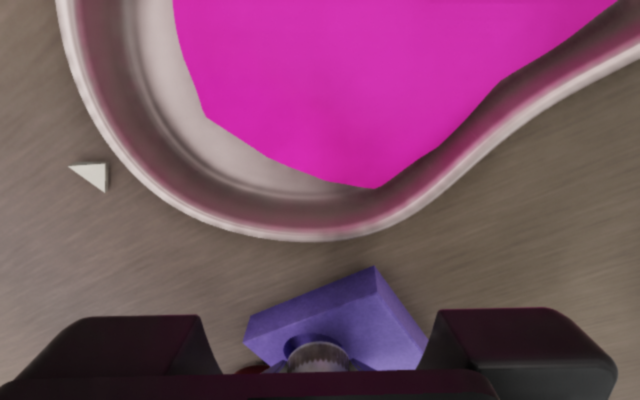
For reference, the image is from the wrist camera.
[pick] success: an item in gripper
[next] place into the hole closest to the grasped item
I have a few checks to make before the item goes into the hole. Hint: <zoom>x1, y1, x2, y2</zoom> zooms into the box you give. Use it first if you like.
<zoom>270, 250, 420, 400</zoom>
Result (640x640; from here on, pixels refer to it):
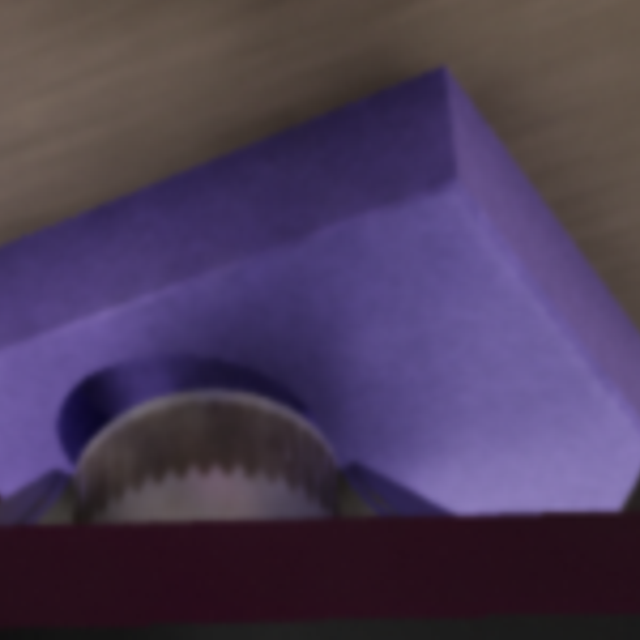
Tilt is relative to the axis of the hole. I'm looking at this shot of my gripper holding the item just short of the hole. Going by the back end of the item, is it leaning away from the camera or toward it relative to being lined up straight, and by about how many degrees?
Toward the camera, 10°
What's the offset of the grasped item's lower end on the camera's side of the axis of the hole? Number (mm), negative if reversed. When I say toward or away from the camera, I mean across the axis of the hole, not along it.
0
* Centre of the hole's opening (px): (188, 439)
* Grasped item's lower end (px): (206, 489)
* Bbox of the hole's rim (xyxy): [57, 355, 321, 514]
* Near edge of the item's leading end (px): (212, 387)
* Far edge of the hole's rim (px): (183, 513)
